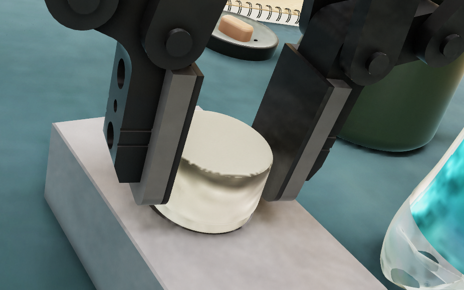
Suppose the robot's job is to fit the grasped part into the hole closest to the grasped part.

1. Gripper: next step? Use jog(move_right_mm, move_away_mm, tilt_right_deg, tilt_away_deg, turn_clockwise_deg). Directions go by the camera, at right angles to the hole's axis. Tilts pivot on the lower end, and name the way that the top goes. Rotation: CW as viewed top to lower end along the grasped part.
jog(-0.8, 1.9, 1, 0, 0)

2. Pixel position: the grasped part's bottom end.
[199, 195]

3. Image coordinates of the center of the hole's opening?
[197, 191]

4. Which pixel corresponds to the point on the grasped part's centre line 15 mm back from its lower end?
[214, 152]

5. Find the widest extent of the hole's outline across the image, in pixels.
118 px

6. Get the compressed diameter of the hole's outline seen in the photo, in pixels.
72 px

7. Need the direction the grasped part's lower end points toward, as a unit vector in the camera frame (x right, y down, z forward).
[-0.24, 0.78, 0.57]

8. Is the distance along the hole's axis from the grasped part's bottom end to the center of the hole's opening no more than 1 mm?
yes

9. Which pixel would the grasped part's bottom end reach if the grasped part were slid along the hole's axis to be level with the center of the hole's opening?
[199, 196]

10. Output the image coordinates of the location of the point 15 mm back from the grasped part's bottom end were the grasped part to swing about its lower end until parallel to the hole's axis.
[214, 152]
